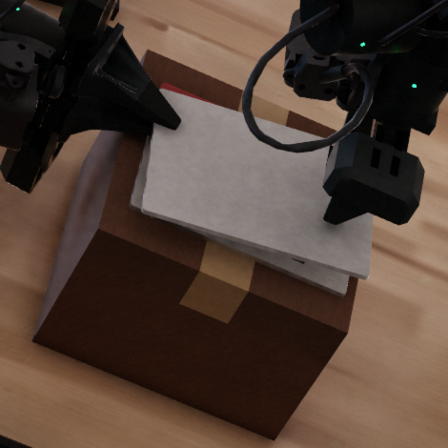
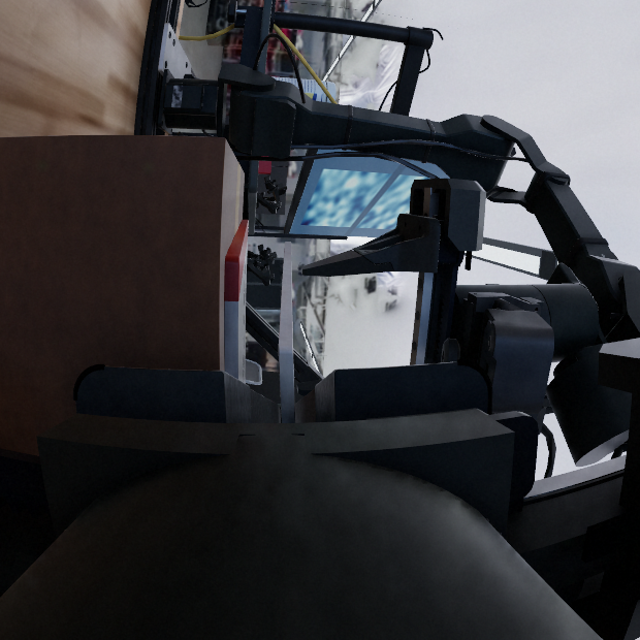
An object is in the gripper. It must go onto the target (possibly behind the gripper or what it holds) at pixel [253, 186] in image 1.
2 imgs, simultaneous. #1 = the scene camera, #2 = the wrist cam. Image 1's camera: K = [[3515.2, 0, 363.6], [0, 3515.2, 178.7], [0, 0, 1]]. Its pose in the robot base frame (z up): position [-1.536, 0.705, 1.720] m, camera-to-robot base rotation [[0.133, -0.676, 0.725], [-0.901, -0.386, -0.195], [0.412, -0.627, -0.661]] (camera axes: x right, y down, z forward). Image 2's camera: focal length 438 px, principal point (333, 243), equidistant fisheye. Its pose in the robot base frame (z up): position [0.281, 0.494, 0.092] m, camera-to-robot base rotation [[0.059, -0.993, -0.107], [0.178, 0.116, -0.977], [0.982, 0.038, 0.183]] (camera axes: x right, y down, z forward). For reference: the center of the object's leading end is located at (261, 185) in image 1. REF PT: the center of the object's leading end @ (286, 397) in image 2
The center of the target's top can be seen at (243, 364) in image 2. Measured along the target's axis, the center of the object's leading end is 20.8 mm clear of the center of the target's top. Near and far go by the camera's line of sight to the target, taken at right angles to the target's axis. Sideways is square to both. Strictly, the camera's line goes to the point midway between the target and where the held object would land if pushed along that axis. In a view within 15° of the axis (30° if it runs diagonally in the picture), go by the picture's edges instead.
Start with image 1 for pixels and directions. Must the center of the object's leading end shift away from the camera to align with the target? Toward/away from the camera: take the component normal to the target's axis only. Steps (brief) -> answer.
Image 1: leading end at (261, 185), target at (253, 186)
Image 2: leading end at (286, 397), target at (243, 364)
Let g be the gap along the axis, d the offset away from image 1's camera, and s the offset to the right in image 1
s ≈ 4.0 mm
In image 1 it looks 3.8 mm out along the axis: 0.74 g + 0.67 d = 3.8
In image 2 it looks 16.2 mm across the axis (down is positive): -0.99 d - 0.16 s = 16.2
Solving: g = 20.5 mm, d = -17.0 mm
Answer: Yes
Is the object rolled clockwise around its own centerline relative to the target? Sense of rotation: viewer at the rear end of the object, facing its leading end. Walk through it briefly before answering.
Across its leading end, its midline runs from (149, 151) to (371, 218)
Matched to the target, that would run from (150, 145) to (370, 223)
So it's rolled about 4° counterclockwise
Answer: No
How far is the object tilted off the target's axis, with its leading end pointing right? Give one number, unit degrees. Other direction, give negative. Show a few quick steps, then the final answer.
Leading end at (261, 185)
10 mm back along its center line: (265, 174)
If it were straight, that would be at (266, 175)
The difference has a component of 1.4 px left
At about 1.48 px/mm, that's 1.4 / 1.48 = 0.9 mm
Its rear end leans asin(0.9 / 10) = 5° that way, so its leading end points right
Answer: +5
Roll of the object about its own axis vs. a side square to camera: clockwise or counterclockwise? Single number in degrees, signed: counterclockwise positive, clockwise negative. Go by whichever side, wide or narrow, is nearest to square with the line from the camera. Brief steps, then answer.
Across its leading end, its midline runs from (149, 151) to (371, 218)
Square to the camera, that would run from (154, 135) to (367, 234)
So it's rolled about 13° counterclockwise
Answer: +13
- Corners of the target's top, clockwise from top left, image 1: (162, 80), (370, 169), (346, 295), (129, 204)
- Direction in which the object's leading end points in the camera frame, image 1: [-0.34, 0.69, 0.63]
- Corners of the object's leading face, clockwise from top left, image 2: (284, 241), (289, 416), (295, 609), (278, 348)
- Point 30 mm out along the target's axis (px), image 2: (306, 365)
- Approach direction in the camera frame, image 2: [-0.98, -0.04, -0.18]
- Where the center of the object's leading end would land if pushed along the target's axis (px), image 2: (243, 397)
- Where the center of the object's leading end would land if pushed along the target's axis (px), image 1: (249, 204)
